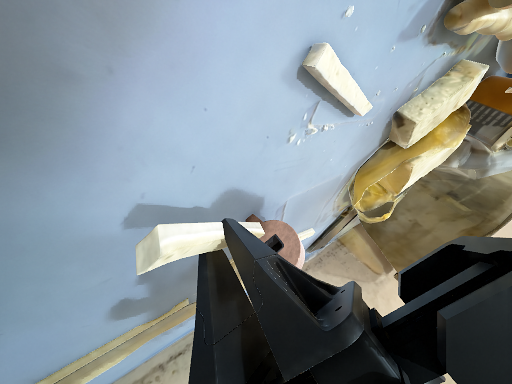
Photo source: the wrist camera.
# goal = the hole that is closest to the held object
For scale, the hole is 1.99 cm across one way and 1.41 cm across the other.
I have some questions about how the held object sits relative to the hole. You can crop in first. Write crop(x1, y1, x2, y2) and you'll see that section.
crop(220, 170, 330, 280)
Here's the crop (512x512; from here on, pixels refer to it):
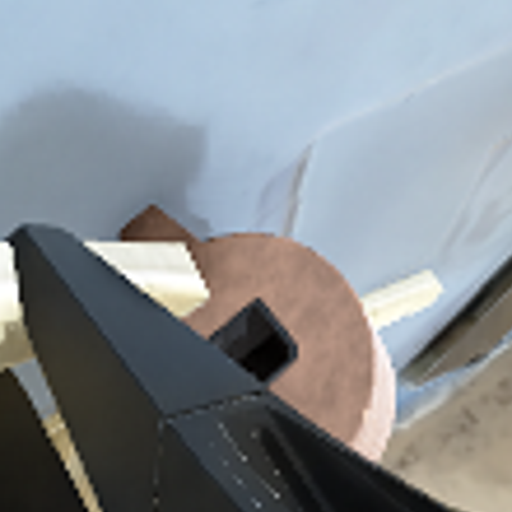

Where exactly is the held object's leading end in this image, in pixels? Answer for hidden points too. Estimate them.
(166, 291)

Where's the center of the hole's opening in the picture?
(240, 359)

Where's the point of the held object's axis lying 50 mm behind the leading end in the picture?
(6, 314)

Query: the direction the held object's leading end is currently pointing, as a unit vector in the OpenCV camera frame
[0.42, 0.13, 0.90]

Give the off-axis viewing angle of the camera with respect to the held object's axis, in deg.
25 degrees

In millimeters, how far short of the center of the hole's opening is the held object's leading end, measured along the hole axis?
Hard to tell from this far: roughly 29 to 49 mm. A closer look would settle it.

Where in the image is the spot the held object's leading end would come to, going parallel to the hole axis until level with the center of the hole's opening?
(218, 333)

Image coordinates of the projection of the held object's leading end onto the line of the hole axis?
(190, 321)

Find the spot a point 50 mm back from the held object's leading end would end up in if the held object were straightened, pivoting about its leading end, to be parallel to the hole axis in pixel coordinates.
(50, 197)

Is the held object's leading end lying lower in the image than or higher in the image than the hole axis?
higher

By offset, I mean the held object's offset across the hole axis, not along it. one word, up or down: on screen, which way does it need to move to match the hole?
down

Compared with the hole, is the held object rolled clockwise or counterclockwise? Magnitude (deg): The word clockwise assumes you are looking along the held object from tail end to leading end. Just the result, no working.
clockwise, 11 degrees

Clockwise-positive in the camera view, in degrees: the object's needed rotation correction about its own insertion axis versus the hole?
-11°

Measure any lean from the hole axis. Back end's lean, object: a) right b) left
b

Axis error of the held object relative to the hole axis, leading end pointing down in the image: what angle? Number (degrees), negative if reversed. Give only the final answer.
-17

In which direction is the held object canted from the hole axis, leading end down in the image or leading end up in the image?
up
